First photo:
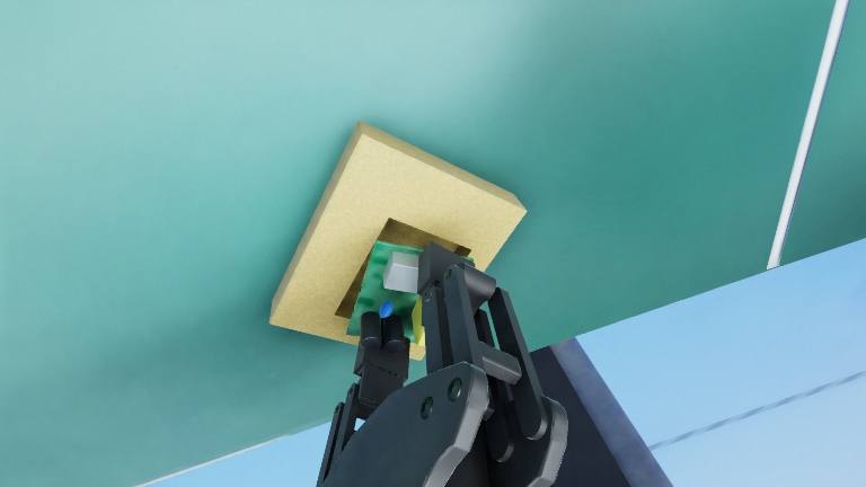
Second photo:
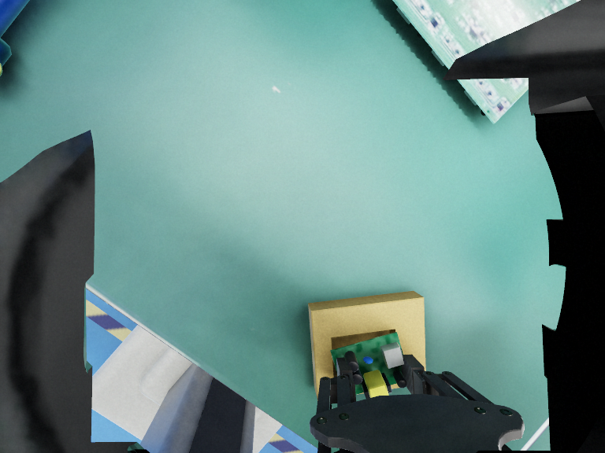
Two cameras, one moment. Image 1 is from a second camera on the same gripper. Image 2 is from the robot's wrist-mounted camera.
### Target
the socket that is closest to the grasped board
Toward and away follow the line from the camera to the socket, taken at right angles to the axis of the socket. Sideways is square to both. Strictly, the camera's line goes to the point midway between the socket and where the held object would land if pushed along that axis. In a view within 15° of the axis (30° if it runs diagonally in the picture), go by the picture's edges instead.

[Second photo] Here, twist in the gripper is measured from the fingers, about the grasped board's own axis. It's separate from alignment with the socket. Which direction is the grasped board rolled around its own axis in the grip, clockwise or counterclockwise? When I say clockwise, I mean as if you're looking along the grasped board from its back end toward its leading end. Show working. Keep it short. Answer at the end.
Across its leading end, its midline runs from [337, 373] to [403, 355]
Square in the fingers, that would run from [335, 366] to [404, 362]
So it's rolled about 13° counterclockwise
Answer: counterclockwise
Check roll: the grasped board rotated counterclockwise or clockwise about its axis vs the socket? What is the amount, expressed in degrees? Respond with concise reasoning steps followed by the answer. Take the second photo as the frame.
Across its leading end, its midline runs from [337, 373] to [403, 355]
Matched to the socket, that would run from [336, 366] to [404, 362]
So it's rolled about 12° counterclockwise
Answer: counterclockwise, 12°
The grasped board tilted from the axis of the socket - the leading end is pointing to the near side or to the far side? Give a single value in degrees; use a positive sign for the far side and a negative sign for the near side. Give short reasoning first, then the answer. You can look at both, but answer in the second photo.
Leading end at [370, 364]
10 mm back along its center line: [373, 373]
If it were straight, that would be at [375, 373]
The difference has a component of 1.1 px to the near side
At about 1.35 px/mm, that's 1.1 / 1.35 = 0.8 mm
Its back end leans asin(0.8 / 10) = 5° that way, so its leading end points to the far side
Answer: +5
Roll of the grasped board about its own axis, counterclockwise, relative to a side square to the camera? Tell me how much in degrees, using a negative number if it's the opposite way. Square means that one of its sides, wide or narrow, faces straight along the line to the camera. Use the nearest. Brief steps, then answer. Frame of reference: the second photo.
Across its leading end, its midline runs from [337, 373] to [403, 355]
Square to the camera, that would run from [338, 376] to [402, 352]
So it's rolled about 6° clockwise
Answer: -6
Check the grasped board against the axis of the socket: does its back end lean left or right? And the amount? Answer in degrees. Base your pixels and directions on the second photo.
left, 6°
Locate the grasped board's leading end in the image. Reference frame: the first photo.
[406, 297]
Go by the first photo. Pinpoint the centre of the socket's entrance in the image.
[402, 282]
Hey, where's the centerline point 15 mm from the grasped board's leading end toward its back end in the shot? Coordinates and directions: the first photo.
[409, 327]
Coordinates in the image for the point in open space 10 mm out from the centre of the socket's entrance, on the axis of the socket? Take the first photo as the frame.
[406, 298]
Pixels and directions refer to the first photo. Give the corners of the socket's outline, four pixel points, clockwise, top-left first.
[389, 217], [472, 249], [413, 336], [333, 314]
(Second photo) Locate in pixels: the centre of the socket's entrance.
[364, 356]
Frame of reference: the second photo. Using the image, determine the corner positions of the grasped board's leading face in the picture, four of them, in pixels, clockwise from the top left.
[330, 350], [396, 331], [409, 378], [344, 396]
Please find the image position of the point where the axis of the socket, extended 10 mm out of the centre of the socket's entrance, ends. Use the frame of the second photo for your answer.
[369, 364]
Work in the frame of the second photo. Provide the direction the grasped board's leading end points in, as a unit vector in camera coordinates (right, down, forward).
[0.01, -0.08, 1.00]
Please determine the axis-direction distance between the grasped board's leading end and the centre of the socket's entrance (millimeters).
9.4 mm
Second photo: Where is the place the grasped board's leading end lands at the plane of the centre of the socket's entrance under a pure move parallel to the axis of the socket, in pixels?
[365, 356]
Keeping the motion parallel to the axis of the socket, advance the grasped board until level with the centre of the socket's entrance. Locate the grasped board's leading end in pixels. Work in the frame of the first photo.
[402, 281]
